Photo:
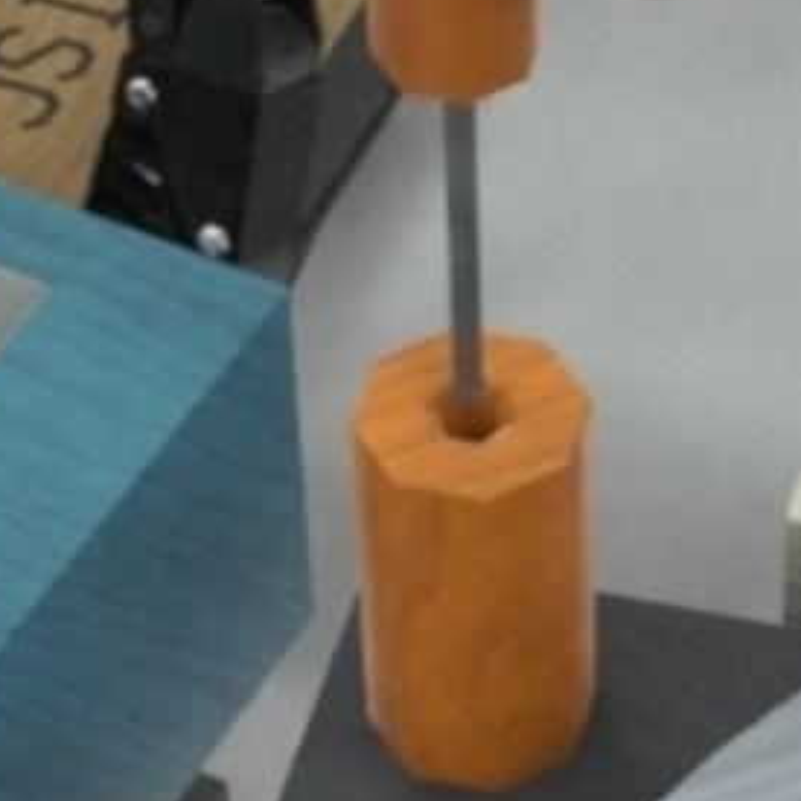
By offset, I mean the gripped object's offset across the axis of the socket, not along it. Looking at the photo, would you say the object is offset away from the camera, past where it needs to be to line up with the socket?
No
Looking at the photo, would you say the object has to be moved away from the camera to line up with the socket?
Yes
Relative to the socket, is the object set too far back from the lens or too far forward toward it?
Too far forward toward the lens, 5 mm.
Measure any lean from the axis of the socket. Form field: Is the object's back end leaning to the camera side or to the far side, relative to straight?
The back end leans 5° to the camera side.
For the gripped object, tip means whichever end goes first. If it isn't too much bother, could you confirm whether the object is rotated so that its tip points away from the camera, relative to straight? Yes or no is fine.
Yes
